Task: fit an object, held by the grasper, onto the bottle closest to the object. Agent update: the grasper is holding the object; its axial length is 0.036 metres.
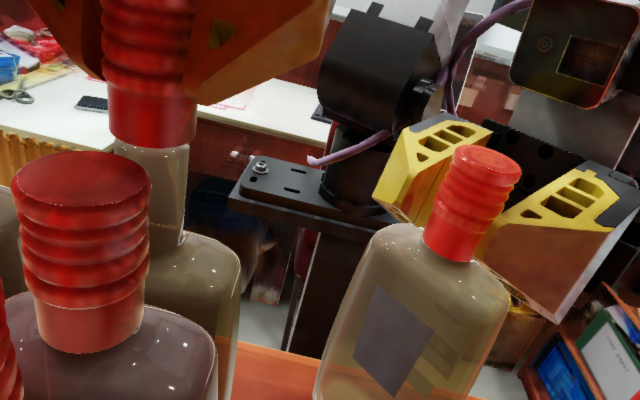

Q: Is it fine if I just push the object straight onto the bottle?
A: Yes. It's lined up and straight, so push it straight on.
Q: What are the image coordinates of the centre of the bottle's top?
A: [153, 143]
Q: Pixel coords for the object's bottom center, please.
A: [153, 131]
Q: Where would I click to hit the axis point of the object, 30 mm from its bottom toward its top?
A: [155, 7]
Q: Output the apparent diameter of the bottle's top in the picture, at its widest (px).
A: 76 px
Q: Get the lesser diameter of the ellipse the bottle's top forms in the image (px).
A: 30 px
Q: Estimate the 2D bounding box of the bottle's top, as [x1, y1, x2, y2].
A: [113, 129, 189, 160]
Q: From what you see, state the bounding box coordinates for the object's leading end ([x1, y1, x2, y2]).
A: [109, 114, 195, 150]
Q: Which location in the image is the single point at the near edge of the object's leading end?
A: [153, 150]
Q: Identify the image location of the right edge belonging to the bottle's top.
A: [189, 146]
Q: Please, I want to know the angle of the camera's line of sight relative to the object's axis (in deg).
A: 64°
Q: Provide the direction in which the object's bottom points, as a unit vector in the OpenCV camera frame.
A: [-0.22, 0.83, 0.52]
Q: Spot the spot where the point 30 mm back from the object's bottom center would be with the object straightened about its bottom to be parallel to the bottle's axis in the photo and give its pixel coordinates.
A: [157, 7]
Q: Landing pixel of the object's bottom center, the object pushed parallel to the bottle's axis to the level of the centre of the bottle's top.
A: [153, 144]
